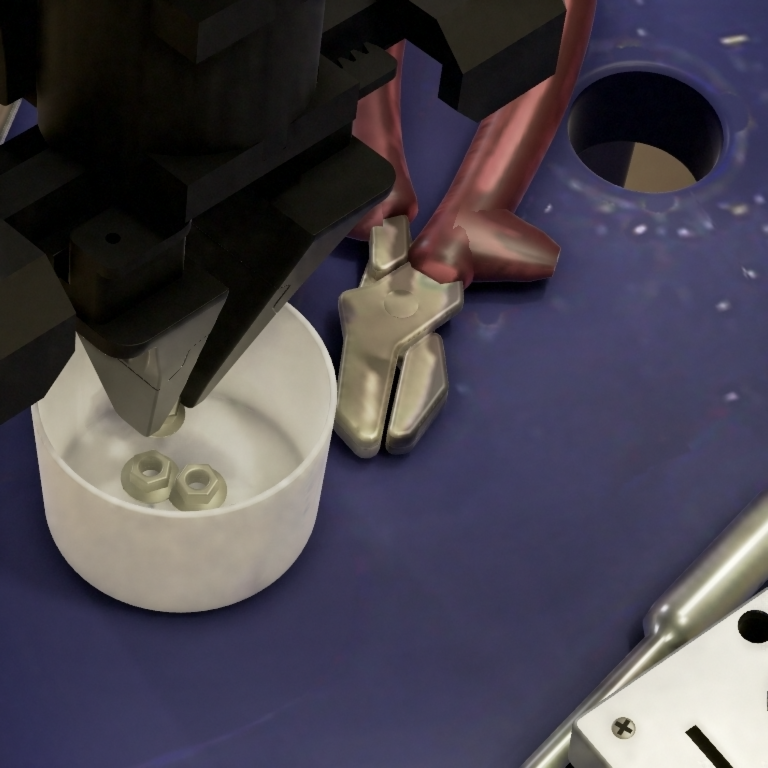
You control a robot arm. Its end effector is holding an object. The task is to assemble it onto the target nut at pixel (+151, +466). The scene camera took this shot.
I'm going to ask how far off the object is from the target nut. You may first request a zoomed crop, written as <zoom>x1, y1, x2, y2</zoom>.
<zoom>80, 370, 230, 520</zoom>
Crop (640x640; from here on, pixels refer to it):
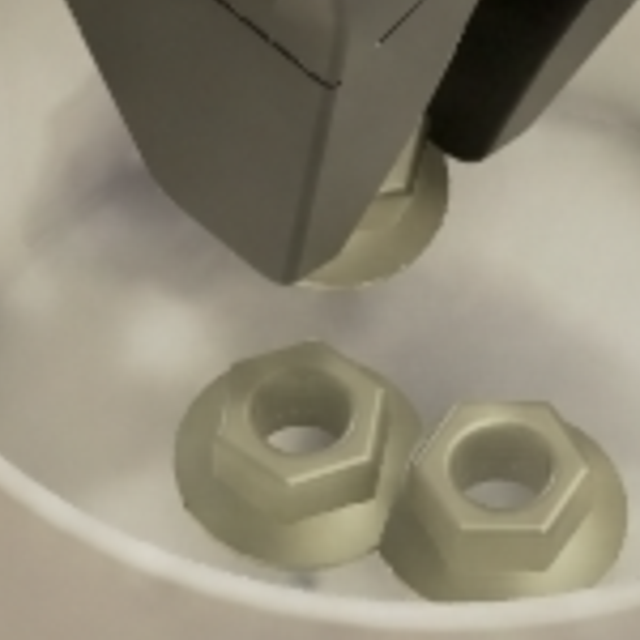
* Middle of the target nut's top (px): [302, 410]
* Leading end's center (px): [319, 176]
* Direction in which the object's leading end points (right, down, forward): [-0.31, 0.49, 0.82]
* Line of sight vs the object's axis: 32 degrees
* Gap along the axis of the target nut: 14.8 mm
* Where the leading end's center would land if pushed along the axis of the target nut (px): [315, 330]
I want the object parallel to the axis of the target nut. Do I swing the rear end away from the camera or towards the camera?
Away
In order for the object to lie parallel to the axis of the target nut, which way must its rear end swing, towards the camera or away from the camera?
Away
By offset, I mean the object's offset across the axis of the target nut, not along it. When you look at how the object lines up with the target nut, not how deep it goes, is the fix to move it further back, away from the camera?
No
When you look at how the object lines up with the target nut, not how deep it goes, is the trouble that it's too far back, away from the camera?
Yes
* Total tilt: 14 degrees
